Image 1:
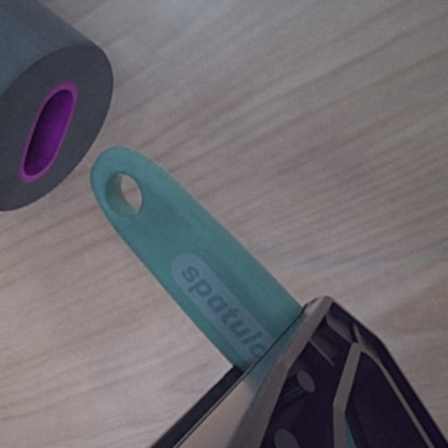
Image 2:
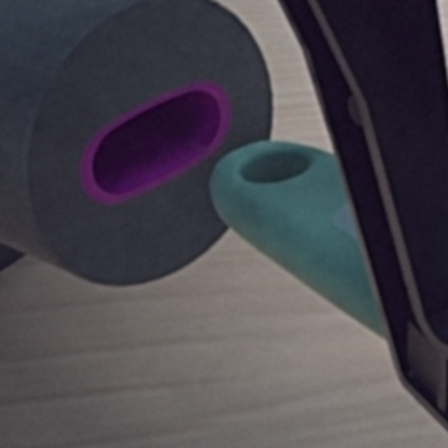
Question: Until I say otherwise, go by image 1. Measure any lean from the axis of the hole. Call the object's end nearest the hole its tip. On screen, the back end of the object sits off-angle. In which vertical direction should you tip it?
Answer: Up
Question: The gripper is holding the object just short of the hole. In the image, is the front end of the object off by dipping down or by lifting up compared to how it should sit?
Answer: up
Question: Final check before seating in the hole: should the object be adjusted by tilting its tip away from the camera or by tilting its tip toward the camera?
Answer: It should be adjusted by tilting its tip 5° away from the camera.
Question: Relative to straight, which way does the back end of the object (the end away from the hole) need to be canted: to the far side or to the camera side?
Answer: Camera side
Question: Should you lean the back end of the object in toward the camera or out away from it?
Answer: toward
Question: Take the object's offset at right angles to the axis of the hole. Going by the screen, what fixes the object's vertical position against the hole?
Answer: Bring it lower
